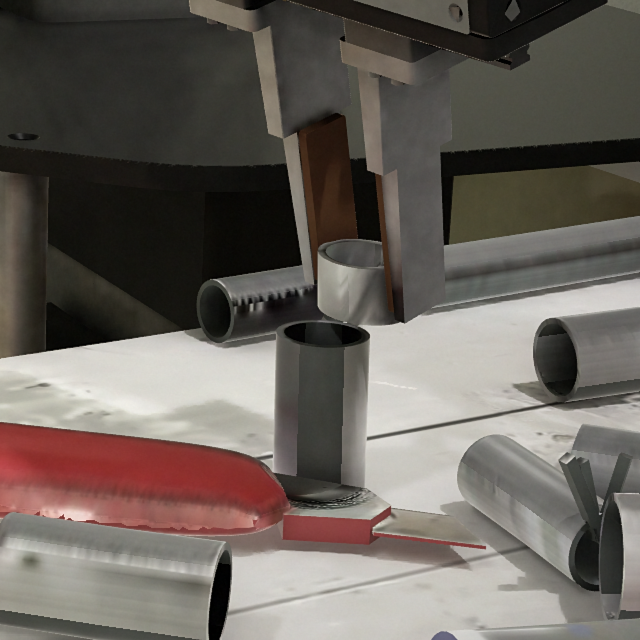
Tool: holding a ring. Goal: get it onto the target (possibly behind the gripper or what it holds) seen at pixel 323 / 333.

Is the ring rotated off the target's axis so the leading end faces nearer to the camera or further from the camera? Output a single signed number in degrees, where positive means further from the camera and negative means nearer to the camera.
+5
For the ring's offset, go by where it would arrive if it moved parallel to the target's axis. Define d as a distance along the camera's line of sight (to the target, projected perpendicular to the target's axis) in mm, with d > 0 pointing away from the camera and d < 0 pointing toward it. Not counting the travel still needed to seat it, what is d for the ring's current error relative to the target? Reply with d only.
8
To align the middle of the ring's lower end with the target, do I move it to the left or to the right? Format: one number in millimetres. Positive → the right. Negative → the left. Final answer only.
-11
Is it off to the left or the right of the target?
right
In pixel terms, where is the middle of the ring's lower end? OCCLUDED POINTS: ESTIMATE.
(363, 310)
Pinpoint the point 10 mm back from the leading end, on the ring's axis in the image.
(364, 277)
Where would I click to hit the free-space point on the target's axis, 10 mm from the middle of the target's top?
(325, 297)
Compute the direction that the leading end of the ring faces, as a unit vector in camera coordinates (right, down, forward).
[-0.04, 0.93, 0.37]
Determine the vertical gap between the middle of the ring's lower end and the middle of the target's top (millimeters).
5
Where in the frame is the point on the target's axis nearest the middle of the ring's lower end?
(324, 316)
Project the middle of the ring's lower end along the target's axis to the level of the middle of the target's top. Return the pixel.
(362, 327)
